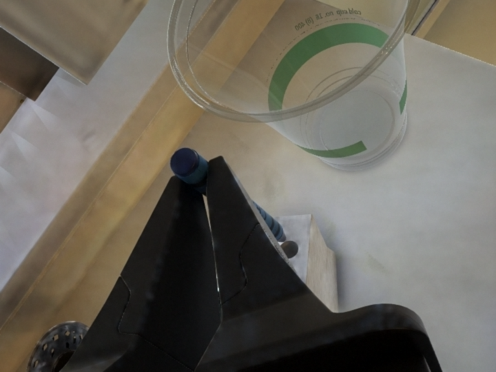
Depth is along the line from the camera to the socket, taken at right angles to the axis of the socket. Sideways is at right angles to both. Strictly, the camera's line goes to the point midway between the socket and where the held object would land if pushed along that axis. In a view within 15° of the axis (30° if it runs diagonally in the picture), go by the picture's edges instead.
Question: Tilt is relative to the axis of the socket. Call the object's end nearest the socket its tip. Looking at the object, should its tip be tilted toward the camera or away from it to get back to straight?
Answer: toward
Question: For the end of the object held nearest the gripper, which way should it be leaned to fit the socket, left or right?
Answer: right
